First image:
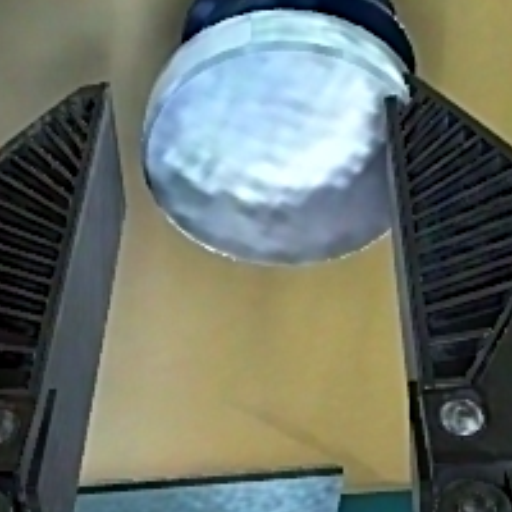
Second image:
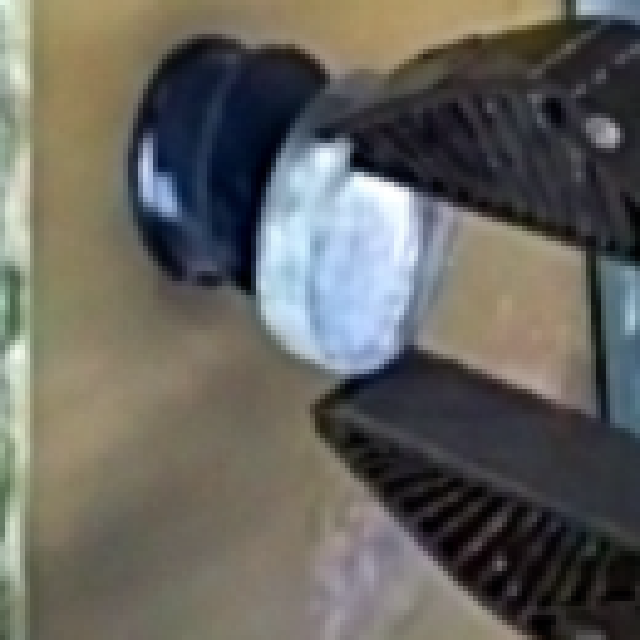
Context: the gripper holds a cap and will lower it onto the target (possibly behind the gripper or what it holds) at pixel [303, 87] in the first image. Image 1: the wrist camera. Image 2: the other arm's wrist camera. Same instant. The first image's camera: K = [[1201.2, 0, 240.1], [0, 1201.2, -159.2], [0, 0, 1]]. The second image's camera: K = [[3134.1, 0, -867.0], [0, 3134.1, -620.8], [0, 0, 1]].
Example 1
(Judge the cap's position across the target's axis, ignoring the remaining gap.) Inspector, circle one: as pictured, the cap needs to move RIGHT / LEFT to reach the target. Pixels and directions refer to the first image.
Right

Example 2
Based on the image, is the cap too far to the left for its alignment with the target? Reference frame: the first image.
Yes

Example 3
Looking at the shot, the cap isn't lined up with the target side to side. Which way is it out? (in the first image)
Left

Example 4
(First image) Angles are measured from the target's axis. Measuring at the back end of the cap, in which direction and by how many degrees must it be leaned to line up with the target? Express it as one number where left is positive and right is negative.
-9°

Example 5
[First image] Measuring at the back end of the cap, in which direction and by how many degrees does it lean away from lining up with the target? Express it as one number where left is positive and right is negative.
+9°

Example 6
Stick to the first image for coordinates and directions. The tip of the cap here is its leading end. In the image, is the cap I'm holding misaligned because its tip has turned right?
Yes
